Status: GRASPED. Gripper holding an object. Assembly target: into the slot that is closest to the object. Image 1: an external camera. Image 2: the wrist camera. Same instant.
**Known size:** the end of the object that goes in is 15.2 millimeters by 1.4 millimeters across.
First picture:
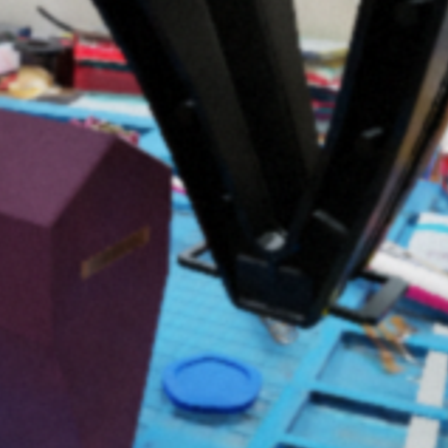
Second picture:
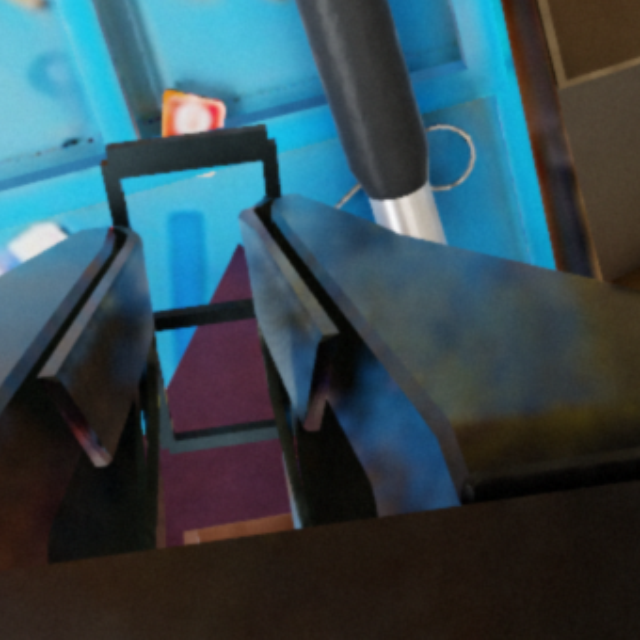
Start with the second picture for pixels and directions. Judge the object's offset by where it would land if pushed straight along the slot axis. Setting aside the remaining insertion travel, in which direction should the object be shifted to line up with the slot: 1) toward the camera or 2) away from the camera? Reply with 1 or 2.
2

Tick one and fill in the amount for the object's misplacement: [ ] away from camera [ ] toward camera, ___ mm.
Toward camera, 4 mm

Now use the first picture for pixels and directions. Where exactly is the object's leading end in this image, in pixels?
[198, 246]

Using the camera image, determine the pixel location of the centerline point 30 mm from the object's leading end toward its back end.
[375, 298]

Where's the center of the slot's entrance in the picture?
[116, 251]

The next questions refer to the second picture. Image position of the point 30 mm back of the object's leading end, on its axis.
[192, 165]

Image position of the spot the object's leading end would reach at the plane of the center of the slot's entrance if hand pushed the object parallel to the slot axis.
[252, 553]

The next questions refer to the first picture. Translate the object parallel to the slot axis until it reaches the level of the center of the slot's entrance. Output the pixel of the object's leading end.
[126, 225]

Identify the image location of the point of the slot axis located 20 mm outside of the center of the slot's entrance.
[222, 283]

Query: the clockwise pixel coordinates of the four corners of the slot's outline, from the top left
[87, 260], [144, 229], [144, 242], [87, 275]

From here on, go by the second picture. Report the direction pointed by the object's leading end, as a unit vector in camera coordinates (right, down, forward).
[0.10, 0.93, 0.37]

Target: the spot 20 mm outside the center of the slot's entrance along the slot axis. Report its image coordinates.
[248, 364]

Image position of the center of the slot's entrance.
[274, 525]

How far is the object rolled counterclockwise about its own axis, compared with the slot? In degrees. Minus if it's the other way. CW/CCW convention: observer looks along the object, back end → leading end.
-1

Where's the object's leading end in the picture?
[233, 440]

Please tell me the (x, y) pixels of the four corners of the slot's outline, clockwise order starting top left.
[197, 530], [348, 504], [352, 519], [197, 546]
